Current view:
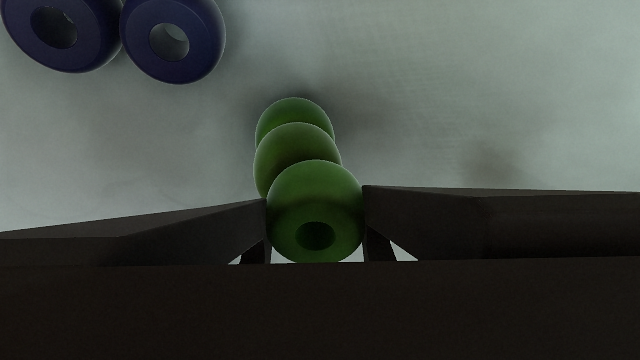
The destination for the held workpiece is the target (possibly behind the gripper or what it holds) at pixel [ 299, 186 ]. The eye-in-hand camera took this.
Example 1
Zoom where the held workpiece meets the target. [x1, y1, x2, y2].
[190, 110, 400, 320]
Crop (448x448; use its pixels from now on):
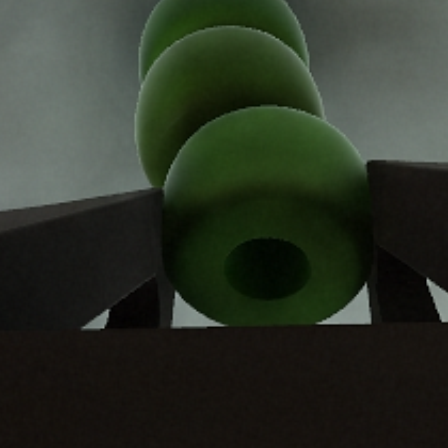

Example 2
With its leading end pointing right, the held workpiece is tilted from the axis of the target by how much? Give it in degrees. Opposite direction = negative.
6

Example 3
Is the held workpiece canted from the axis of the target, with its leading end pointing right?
yes

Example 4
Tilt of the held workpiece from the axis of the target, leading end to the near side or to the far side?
far side

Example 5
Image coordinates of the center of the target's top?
[234, 163]

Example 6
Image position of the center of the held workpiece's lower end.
[269, 176]

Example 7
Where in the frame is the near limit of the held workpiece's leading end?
[260, 100]

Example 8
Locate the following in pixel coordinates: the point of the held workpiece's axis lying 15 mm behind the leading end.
[267, 250]

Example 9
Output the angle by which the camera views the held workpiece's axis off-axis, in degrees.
39°

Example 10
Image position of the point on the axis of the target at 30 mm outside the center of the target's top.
[251, 326]

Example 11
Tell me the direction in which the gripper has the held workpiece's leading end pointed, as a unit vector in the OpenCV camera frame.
[0.01, -0.60, 0.80]

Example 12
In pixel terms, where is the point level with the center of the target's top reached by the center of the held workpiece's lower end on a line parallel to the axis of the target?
[266, 161]

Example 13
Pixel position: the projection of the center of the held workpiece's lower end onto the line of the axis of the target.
[235, 179]

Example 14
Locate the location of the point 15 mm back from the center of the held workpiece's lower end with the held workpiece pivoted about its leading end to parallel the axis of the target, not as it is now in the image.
[280, 252]
